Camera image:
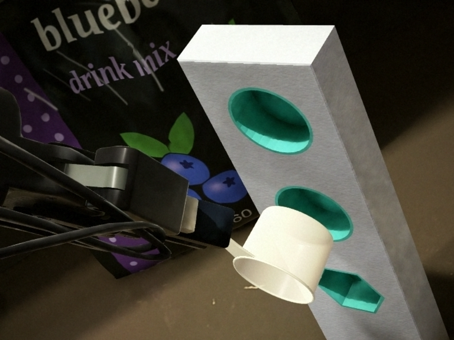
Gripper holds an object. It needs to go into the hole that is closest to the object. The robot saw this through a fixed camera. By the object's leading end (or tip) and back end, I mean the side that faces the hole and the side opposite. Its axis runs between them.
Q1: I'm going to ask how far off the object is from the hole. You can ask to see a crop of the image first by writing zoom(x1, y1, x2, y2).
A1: zoom(210, 70, 420, 280)
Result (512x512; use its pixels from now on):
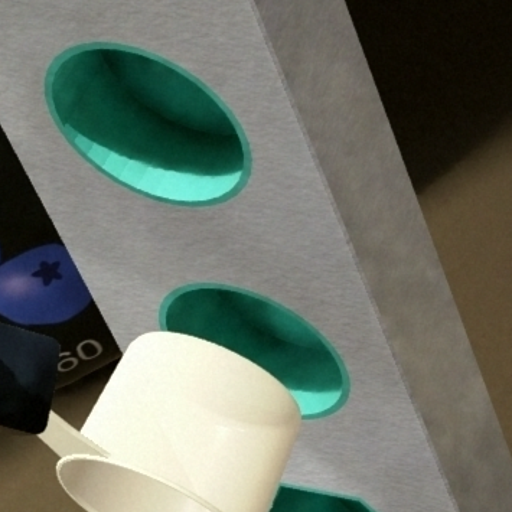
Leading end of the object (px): [217, 380]
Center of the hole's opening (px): [252, 352]
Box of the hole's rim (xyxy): [166, 288, 342, 414]
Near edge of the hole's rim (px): [277, 307]
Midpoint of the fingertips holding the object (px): [16, 390]
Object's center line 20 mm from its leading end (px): [183, 452]
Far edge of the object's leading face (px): [201, 408]
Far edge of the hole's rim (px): [229, 394]
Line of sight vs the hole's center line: 59°
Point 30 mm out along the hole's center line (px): [201, 448]
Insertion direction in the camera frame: [0.46, -0.73, 0.51]
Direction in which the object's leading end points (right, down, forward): [0.43, -0.82, 0.39]
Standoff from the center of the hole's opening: 19 mm
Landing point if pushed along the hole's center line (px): [249, 320]
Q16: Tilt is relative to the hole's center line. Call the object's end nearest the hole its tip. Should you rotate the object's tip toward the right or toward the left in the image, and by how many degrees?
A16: Toward the right, 3°
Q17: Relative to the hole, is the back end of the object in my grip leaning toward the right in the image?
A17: Yes
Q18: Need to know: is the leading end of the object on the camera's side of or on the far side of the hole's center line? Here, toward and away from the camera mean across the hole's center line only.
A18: Camera's side
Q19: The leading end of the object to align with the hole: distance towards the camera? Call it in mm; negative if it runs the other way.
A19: -13
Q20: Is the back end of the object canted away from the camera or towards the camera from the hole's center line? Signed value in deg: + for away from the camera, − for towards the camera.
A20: 8
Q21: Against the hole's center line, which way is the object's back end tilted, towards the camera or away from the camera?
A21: Away
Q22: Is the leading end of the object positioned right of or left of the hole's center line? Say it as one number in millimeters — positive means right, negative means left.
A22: -4
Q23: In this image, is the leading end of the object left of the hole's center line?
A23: Yes
